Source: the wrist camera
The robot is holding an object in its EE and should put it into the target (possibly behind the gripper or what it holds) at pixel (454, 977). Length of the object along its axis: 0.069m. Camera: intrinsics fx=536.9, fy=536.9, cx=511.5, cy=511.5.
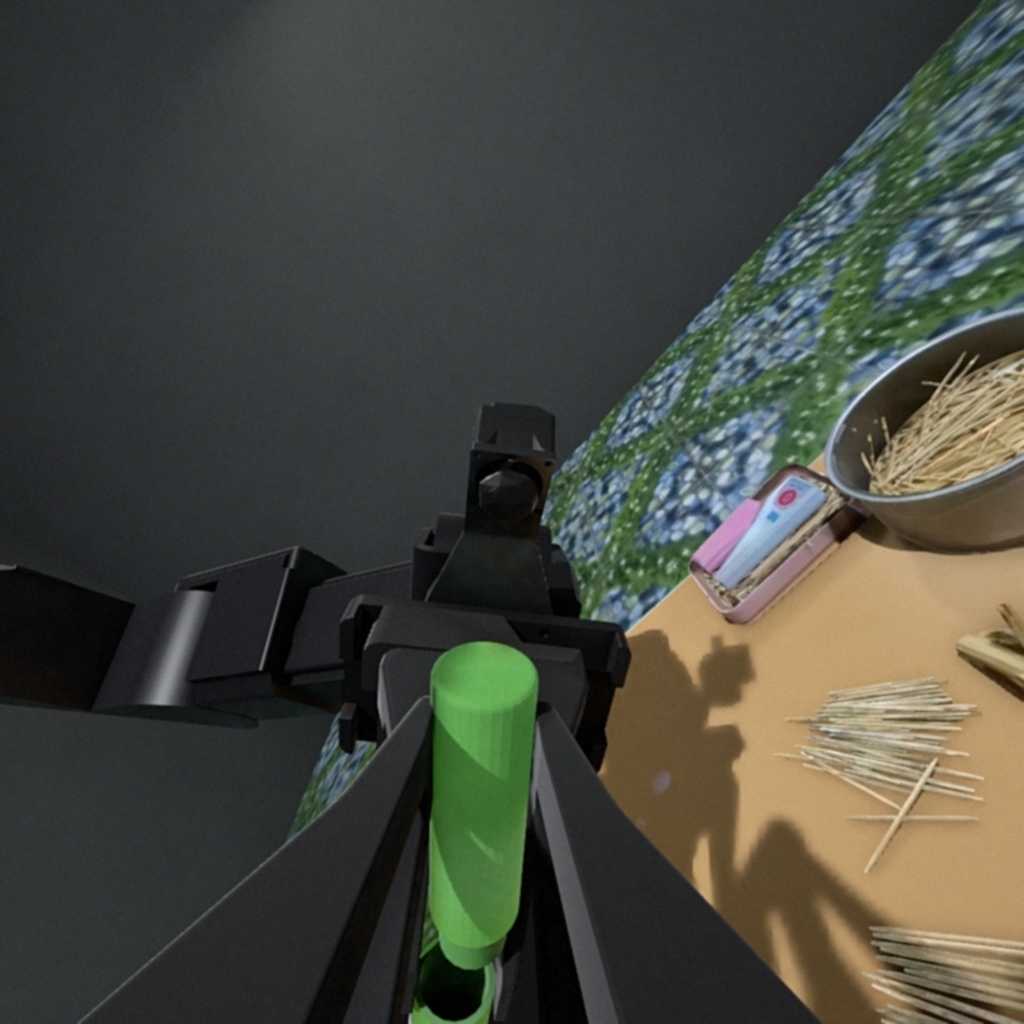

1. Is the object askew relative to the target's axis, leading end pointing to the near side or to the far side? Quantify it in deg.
near side, 2.6°
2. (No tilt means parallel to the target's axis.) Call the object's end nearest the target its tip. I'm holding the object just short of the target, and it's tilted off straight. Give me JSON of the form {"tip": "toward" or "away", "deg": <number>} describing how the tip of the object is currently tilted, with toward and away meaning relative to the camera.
{"tip": "toward", "deg": 2.6}
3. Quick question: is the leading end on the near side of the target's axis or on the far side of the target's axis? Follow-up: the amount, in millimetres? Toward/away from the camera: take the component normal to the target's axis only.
far side, 0.4 mm
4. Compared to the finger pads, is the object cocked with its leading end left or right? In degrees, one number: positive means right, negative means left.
-0.1
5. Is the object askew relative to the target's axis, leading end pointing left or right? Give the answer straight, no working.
right
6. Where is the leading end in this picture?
(472, 931)
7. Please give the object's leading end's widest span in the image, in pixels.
73 px
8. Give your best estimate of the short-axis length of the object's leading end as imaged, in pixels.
67 px
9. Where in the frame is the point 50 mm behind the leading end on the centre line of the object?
(481, 752)
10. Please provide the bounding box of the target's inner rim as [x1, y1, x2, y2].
[419, 938, 489, 1021]
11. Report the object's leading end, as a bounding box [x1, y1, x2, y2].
[439, 897, 506, 969]
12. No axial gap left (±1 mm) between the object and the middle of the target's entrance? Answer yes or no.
no
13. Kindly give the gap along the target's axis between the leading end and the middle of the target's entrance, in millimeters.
17.5 mm
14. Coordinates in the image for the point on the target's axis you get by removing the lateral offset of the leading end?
(462, 931)
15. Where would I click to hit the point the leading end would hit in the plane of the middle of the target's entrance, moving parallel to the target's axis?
(464, 977)
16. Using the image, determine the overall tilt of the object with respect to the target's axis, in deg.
5.4°
